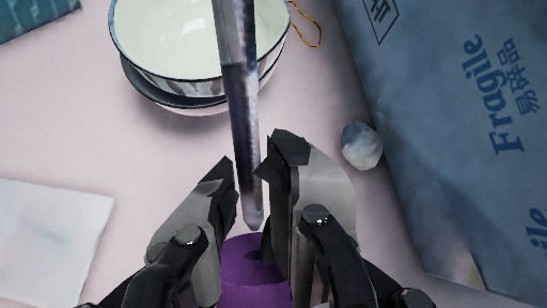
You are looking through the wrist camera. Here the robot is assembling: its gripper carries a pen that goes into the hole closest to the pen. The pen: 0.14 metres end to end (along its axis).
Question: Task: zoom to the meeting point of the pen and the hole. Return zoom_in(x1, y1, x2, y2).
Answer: zoom_in(200, 140, 320, 260)
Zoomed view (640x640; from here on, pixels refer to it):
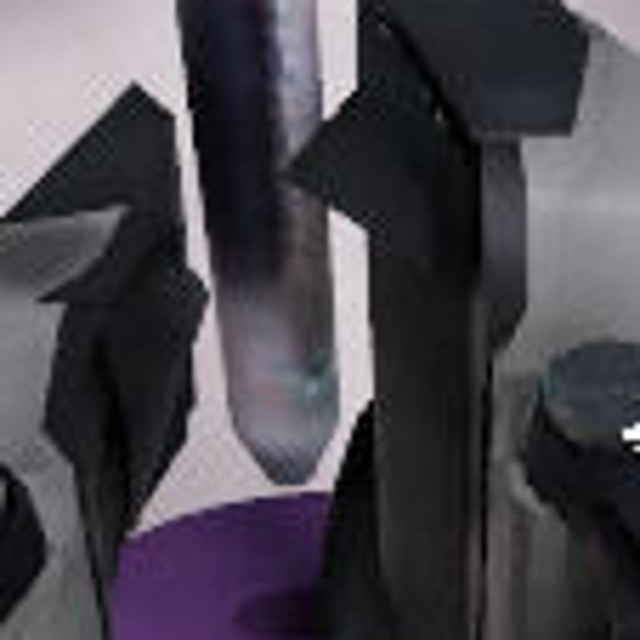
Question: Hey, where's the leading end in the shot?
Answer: x=291, y=475
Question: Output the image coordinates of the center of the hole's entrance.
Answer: x=304, y=613
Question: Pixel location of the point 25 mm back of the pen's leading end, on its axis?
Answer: x=275, y=316
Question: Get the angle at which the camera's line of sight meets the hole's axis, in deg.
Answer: 60
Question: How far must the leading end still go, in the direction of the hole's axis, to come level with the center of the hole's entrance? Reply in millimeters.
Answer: 15 mm
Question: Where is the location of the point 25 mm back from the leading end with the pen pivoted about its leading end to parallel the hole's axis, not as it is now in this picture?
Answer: x=276, y=236
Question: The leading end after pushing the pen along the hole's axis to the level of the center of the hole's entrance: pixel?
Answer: x=299, y=610
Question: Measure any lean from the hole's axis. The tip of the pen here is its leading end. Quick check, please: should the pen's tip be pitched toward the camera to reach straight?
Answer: Yes
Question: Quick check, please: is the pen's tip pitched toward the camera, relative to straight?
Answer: No
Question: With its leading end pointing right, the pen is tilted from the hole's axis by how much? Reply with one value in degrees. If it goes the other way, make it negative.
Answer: 1
